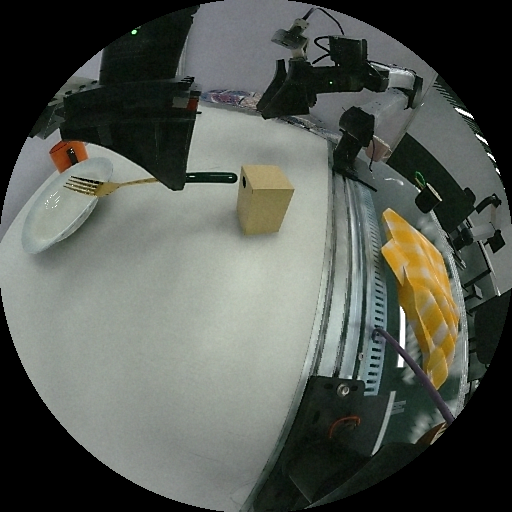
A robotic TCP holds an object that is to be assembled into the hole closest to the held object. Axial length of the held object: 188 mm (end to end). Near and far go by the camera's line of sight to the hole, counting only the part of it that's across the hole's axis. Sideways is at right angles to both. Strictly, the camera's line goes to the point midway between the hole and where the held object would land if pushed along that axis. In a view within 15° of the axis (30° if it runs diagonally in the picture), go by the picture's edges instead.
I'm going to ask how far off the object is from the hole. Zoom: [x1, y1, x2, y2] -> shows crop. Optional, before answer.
[180, 120, 280, 220]
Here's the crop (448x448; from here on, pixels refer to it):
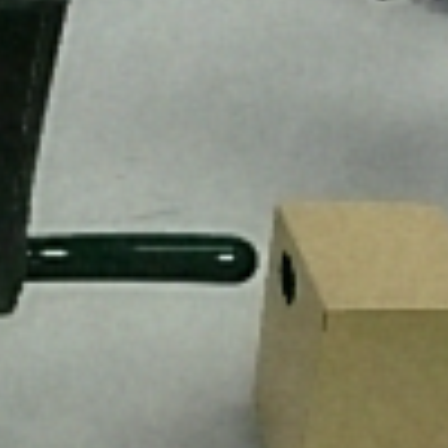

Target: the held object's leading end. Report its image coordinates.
(257, 261)

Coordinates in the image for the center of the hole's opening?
(287, 278)

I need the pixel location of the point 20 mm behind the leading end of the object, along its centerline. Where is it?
(173, 258)

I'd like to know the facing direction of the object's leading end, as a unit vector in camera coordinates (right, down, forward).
[0.93, -0.08, 0.36]

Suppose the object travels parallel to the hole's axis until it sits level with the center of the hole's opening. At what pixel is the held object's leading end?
(290, 260)

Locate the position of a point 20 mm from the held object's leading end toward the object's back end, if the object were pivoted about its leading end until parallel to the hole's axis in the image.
(172, 265)

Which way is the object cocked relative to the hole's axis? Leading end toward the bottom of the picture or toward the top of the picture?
down

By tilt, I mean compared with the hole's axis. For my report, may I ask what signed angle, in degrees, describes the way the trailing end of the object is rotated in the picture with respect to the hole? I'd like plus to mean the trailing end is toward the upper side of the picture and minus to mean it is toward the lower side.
+5°

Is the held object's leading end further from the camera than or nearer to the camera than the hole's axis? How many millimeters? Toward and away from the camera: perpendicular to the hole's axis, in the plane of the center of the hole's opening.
Can't tell exactly from this view: probably between 14.0 mm nearer and 4.0 mm further. A closer look or another angle would help.

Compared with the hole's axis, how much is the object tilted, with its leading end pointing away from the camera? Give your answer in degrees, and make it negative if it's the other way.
3
